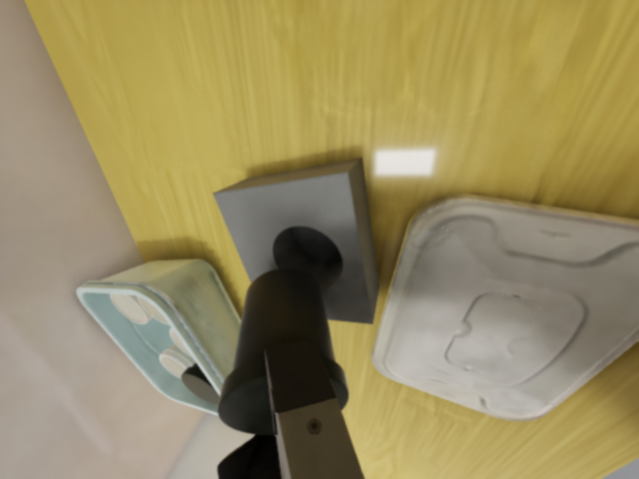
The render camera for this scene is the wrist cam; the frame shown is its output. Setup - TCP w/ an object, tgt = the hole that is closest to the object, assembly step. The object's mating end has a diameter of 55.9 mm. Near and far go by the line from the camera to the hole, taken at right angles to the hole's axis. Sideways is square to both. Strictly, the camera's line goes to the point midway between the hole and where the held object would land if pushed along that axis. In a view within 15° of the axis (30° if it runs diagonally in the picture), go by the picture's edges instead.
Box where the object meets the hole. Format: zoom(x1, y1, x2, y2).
zoom(210, 170, 420, 380)
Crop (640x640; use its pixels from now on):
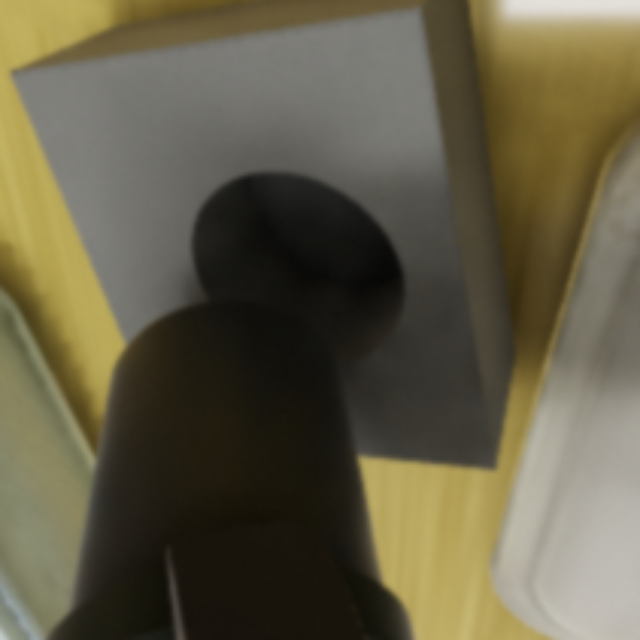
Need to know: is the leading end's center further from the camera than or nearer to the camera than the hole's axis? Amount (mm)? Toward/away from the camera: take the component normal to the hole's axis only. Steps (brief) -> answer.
Leading end at (228, 383), hole at (293, 275)
Gap along the axis ≈ 19.1 mm
Pushed straight in, it lands at (260, 335)
Its miss has a component of 68.9 px further from the camera
Scale that way ≈ 2.81 px/mm
Offset = 68.9 / 2.81 = 24.5 mm
Answer: 24.5 mm further
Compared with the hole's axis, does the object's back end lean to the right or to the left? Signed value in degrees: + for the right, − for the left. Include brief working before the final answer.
Leading end at (228, 383)
30 mm back along its center line: (229, 487)
If it were straight, that would be at (165, 478)
The difference has a component of 58.4 px to the right
At about 4.72 px/mm, that's 58.4 / 4.72 = 12.4 mm
Its back end leans asin(12.4 / 30) = 24° that way, so its leading end points to the left
Answer: 24
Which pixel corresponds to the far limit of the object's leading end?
(190, 454)
